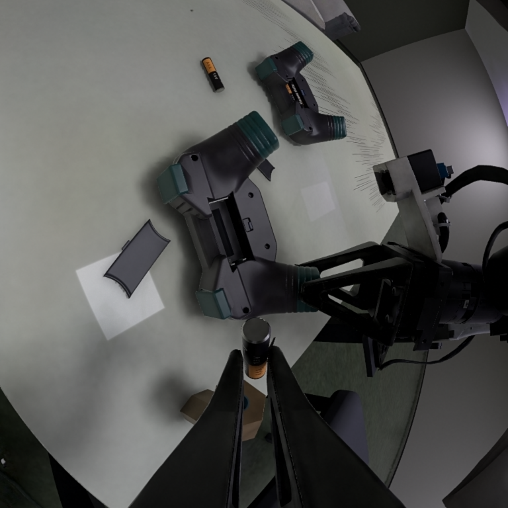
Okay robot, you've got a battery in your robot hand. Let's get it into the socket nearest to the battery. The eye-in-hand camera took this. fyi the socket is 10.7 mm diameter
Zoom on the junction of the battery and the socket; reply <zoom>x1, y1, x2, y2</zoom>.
<zoom>160, 270, 330, 440</zoom>
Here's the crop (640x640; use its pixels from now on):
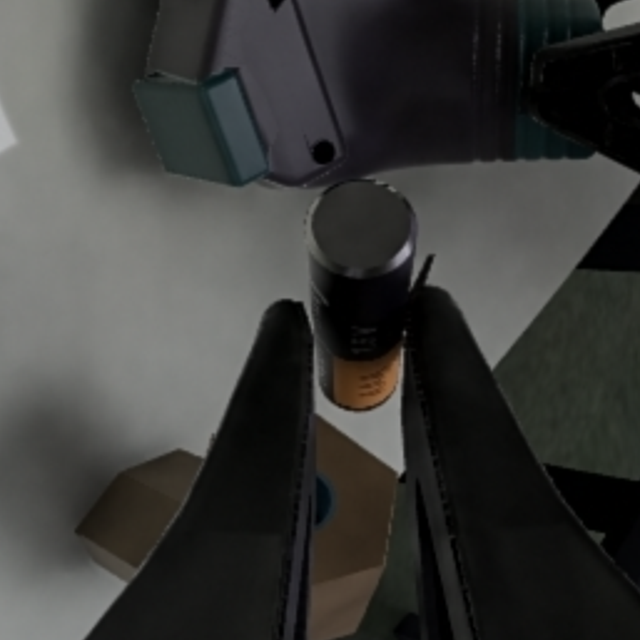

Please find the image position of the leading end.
[357, 378]

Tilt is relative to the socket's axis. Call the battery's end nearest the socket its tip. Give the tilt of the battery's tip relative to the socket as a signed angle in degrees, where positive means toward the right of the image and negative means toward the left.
+5°

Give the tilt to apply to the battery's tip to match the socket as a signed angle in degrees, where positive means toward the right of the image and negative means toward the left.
-5°

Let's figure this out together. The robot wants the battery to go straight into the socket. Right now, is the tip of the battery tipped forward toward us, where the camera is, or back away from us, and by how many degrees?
Back away from us, 18 degrees.

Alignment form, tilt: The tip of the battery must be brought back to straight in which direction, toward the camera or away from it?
The tip must be brought back 18° toward the camera.

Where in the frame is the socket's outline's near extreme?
[287, 528]

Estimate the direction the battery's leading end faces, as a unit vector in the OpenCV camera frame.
[0.00, 0.69, 0.72]

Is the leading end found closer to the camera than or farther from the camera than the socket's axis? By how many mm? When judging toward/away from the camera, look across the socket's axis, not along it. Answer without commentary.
Farther, 3.1 mm

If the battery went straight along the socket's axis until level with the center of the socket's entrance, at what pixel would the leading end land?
[328, 488]

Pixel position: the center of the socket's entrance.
[295, 498]
